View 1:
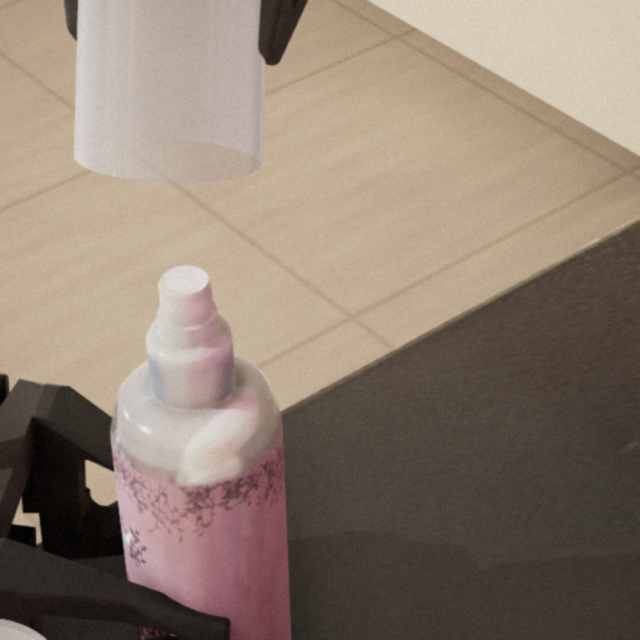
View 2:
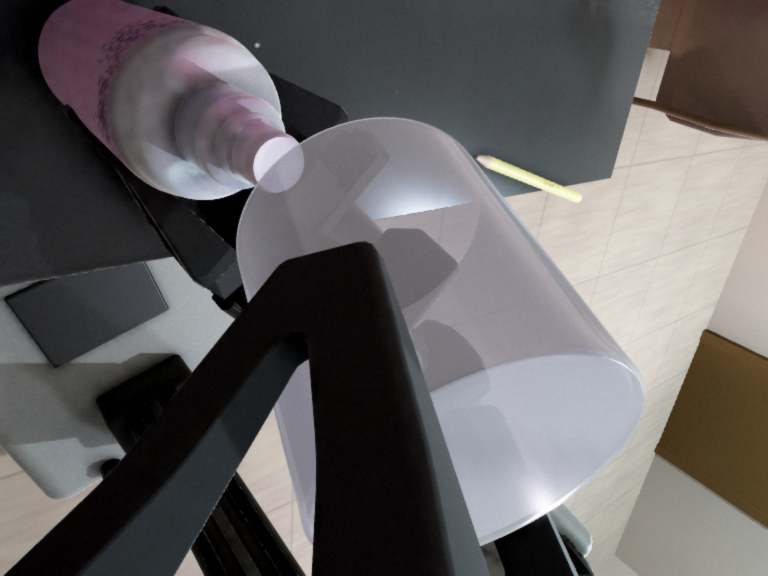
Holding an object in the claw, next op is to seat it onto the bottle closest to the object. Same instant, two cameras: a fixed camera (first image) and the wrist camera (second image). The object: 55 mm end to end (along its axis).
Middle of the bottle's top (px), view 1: (184, 280)
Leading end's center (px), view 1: (168, 160)
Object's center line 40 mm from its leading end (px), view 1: (172, 11)
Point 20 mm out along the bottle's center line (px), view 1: (179, 222)
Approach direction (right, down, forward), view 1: [0.03, 0.78, 0.63]
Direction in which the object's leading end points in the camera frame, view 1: [-0.05, 0.95, 0.31]
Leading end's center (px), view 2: (366, 235)
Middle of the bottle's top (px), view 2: (279, 165)
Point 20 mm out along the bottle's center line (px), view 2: (322, 190)
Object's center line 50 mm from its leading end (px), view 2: (468, 446)
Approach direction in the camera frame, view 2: [-0.60, -0.42, 0.69]
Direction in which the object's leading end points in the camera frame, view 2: [-0.31, -0.65, 0.69]
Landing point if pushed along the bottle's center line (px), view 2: (276, 179)
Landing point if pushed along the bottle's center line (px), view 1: (179, 273)
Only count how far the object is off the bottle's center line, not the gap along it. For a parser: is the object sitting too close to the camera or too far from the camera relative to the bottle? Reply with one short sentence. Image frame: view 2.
It is too far from the camera.
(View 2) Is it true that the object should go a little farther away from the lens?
No
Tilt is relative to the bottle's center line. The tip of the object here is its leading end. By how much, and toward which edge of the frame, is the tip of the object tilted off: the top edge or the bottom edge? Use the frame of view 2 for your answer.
20° toward the top edge
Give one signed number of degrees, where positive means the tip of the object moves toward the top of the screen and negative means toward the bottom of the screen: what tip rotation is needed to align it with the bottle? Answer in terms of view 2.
-20
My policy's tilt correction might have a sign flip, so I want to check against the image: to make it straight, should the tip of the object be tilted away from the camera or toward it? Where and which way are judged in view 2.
The tip should be tilted toward the camera.
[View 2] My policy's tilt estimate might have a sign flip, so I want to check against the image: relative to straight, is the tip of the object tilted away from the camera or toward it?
The tip is tilted away from the camera.
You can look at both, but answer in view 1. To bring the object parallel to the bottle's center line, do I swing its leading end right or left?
Right
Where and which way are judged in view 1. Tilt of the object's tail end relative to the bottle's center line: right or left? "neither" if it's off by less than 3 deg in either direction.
Right
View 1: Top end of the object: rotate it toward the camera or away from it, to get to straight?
Toward
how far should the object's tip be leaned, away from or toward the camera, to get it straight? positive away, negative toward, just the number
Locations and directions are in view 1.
+20°
